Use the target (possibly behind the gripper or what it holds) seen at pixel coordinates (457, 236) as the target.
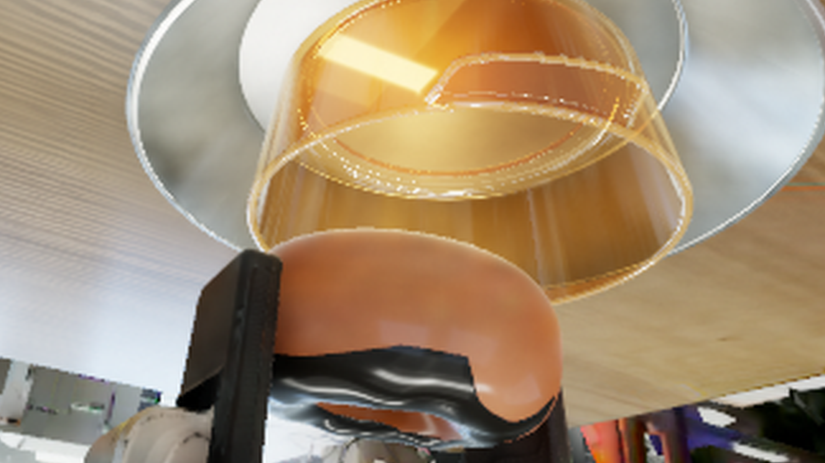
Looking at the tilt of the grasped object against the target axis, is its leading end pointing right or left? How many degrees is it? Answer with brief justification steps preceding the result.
Leading end at (393, 269)
20 mm back along its center line: (385, 377)
If it were straight, that would be at (392, 374)
The difference has a component of 8.1 px left
At about 5.71 px/mm, that's 8.1 / 5.71 = 1.4 mm
Its back end leans asin(1.4 / 20) = 4° that way, so its leading end points right
So: 4° right
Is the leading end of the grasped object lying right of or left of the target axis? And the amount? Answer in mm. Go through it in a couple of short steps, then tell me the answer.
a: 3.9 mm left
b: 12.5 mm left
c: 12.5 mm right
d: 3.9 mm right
Leading end at (393, 269), target at (457, 236)
Gap along the axis ≈ 10.0 mm
Pushed straight in, it lands at (394, 223)
Its miss has a component of 63.5 px left
Scale that way ≈ 5.07 px/mm
Offset = 63.5 / 5.07 = 12.5 mm
So: b
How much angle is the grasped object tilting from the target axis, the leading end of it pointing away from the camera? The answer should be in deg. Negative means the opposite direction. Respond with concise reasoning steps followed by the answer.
Leading end at (393, 269)
20 mm back along its center line: (385, 377)
If it were straight, that would be at (392, 374)
The difference has a component of 3.8 px farther from the camera
At about 1.75 px/mm, that's 3.8 / 1.75 = 2.2 mm
Its back end leans asin(2.2 / 20) = 6° that way, so its leading end points closer to the camera
So: -6
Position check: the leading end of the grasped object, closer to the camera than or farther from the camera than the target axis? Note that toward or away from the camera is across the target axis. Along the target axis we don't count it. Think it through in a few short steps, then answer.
Leading end at (393, 269), target at (457, 236)
Gap along the axis ≈ 10.0 mm
Pushed straight in, it lands at (394, 223)
Its miss has a component of 12.9 px closer to the camera
Scale that way ≈ 2.38 px/mm
Offset = 12.9 / 2.38 = 5.4 mm
So: closer
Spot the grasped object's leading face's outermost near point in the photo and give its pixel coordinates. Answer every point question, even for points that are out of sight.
(385, 221)
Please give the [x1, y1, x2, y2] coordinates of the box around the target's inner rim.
[255, 112, 682, 312]
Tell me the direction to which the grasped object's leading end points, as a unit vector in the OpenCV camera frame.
[0.12, -0.89, 0.44]
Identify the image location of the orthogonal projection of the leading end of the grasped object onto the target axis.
(460, 282)
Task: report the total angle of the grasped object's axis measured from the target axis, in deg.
7
